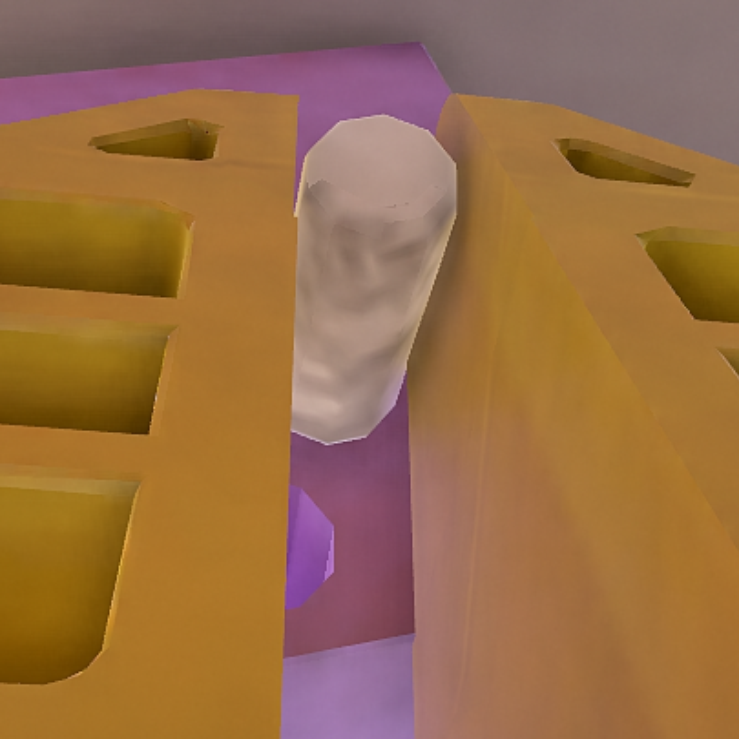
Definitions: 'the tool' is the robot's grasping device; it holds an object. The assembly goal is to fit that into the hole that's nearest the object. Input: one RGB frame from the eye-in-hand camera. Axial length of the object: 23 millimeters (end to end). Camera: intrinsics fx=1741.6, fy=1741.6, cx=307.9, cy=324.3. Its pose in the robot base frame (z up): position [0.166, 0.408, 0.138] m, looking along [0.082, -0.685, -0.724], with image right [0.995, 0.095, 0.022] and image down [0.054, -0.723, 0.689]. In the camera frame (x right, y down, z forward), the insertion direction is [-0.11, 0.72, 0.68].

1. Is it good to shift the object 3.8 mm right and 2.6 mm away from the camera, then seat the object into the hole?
No. That move goes the wrong way. Tilt the object's tail end 15° away from the camera, pivoting on its leading end. Move the object 3.8 mm left and 2.6 mm away from the camera. Then slide it straight in.

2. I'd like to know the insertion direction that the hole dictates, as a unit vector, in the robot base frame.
[-0.01, -1.00, 0.00]

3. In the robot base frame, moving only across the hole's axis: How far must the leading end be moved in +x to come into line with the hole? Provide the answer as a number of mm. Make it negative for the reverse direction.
-3.4

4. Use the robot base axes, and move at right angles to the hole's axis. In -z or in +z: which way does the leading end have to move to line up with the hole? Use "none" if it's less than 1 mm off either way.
-z

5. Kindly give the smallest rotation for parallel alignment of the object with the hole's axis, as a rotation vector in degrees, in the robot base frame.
[-15, 0, 0]

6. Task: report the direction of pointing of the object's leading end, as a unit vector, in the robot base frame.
[-0.01, -0.96, -0.26]
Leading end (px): [327, 394]
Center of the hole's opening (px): [246, 541]
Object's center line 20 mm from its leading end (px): [376, 201]
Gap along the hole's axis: 17.7 mm
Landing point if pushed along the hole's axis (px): [297, 578]
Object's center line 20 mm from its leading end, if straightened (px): [372, 126]
